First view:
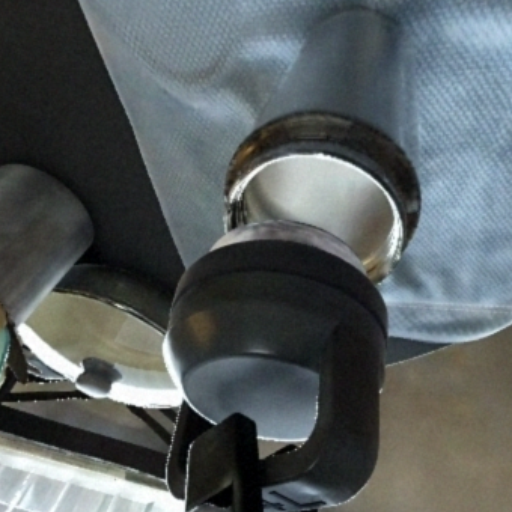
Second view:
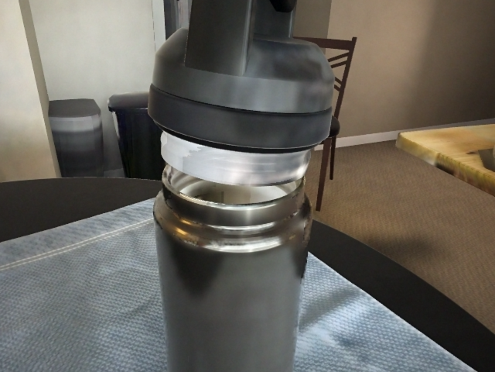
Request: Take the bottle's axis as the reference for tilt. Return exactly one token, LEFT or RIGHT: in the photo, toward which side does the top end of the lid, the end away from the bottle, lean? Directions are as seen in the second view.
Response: RIGHT

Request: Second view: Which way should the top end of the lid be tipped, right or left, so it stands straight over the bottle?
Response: It should be tipped left.

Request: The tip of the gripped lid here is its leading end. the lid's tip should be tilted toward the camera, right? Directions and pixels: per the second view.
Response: no

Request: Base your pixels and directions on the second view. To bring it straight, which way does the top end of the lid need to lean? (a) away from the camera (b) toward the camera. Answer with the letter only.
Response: b

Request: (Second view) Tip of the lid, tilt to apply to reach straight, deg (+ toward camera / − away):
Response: -2°

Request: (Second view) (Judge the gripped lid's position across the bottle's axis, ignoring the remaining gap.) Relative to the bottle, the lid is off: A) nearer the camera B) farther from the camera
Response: A
